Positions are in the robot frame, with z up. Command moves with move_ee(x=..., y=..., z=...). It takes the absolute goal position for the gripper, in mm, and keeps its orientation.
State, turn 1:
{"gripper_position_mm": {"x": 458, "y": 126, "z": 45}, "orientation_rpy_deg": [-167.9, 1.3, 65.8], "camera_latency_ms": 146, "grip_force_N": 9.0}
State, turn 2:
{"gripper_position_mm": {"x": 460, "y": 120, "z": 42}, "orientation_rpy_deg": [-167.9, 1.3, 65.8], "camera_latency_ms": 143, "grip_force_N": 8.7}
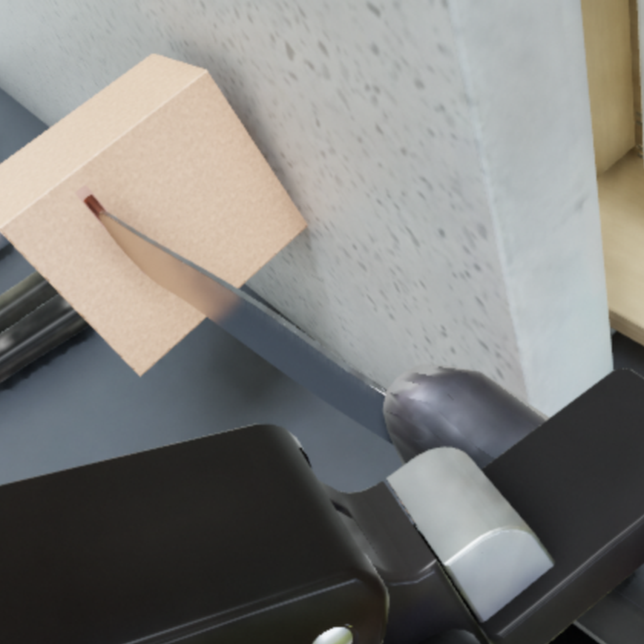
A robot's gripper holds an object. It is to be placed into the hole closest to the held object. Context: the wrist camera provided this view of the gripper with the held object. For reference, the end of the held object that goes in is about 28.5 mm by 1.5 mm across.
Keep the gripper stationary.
move_ee(x=460, y=120, z=42)
